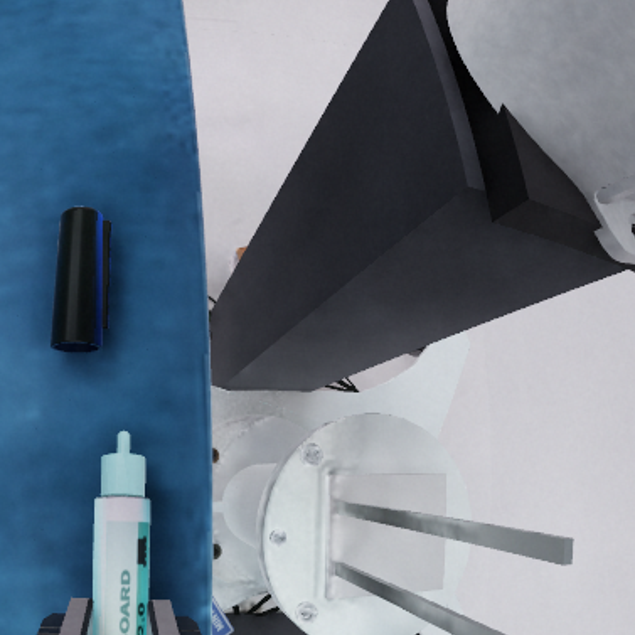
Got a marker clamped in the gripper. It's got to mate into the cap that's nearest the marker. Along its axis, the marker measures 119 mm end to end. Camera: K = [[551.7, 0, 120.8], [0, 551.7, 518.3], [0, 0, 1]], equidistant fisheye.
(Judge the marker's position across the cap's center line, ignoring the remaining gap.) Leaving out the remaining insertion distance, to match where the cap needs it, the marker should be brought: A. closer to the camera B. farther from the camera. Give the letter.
B
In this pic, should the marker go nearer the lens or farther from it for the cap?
Farther
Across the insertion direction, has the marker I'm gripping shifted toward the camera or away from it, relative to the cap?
It has shifted toward the camera.
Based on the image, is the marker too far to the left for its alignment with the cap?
No
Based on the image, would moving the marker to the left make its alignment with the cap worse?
No
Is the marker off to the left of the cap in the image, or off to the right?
It's off to the right.
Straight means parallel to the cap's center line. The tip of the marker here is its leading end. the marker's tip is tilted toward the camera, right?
no
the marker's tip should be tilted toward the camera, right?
yes
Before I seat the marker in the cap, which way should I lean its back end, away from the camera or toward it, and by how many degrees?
Away from the camera, by 9 degrees.
